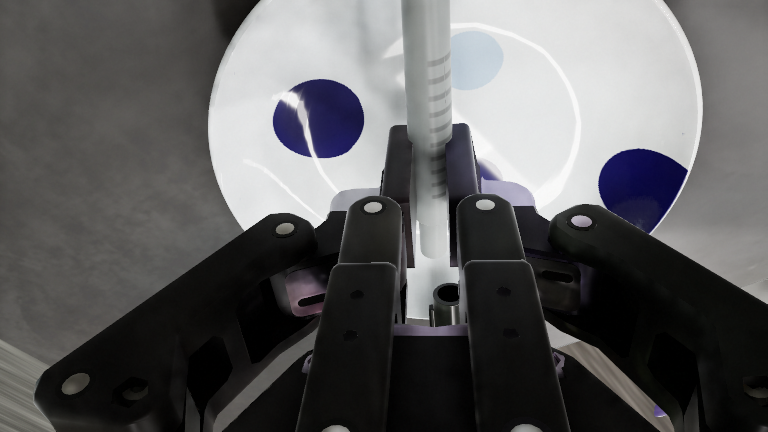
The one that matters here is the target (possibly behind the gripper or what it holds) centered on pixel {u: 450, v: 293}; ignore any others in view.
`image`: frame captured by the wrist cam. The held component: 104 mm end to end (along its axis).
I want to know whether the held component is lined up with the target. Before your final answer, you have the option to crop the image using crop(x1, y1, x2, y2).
crop(330, 170, 510, 350)
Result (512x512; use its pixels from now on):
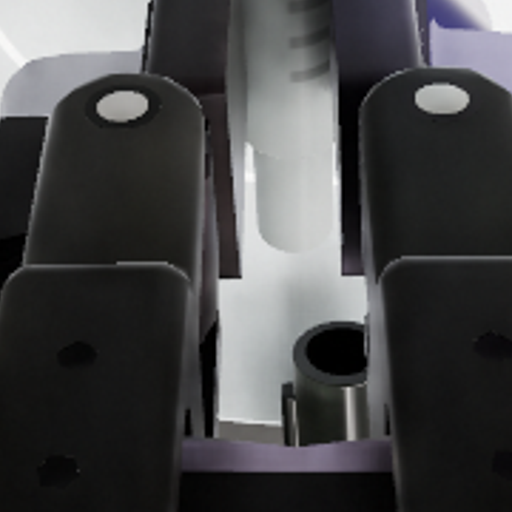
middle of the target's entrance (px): (342, 351)
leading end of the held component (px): (294, 222)
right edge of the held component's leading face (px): (332, 221)
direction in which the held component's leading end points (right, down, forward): [0.08, 0.65, 0.75]
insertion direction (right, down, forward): [0.08, 0.84, 0.54]
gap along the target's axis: 21.0 mm
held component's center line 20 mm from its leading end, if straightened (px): (288, 71)
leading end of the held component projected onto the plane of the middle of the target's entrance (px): (300, 363)
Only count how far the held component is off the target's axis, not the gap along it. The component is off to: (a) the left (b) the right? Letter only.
a
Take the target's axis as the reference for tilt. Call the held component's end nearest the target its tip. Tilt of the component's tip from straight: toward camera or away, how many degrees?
Away, 16°
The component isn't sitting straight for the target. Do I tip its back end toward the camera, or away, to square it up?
Away
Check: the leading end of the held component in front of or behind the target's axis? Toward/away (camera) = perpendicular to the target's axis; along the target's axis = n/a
in front
